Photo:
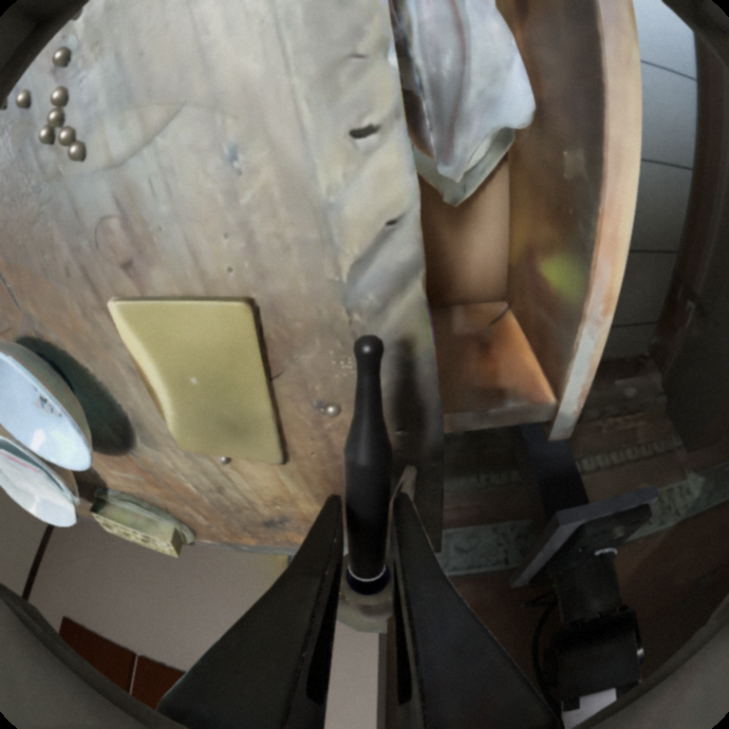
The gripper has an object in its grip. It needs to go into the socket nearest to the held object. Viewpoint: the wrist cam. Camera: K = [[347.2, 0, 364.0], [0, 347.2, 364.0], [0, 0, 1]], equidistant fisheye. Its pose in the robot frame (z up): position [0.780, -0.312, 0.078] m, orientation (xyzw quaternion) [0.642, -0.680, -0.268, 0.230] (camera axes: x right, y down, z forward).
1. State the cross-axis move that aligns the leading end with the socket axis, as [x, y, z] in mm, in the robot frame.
[0.0, 0.3, -0.6]
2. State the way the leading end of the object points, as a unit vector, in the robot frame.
[-0.96, 0.06, 0.28]
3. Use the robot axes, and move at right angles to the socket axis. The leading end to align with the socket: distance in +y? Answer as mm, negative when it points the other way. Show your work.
Move right ≈ -0.3 mm, along [0.00, -1.00, -0.03]
Move down in the image ≈ -0.6 mm, along [0.00, -0.03, 1.00]
y: -0.3 × -1.0 + -0.6 × -0.03 = 0.3 mm
So: 0.3
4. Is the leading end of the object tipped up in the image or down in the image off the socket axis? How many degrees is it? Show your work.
Leading end at (366,569)
50 mm back along its center line: (367,473)
If it were straight, that would be at (353,517)
The difference has a component of 47.7 px up in the image
At about 3.41 px/mm, that's 47.7 / 3.41 = 14.0 mm
Its rear end leans asin(14.0 / 50) = 16° that way, so its leading end points down in the image
So: down, 16°
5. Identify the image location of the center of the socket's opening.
(367,575)
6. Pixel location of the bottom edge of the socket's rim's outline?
(368,593)
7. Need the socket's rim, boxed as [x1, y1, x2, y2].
[348, 557, 387, 593]
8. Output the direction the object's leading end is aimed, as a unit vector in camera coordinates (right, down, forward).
[0.00, 0.91, 0.42]
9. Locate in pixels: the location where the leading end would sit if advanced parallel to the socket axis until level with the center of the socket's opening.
(368,576)
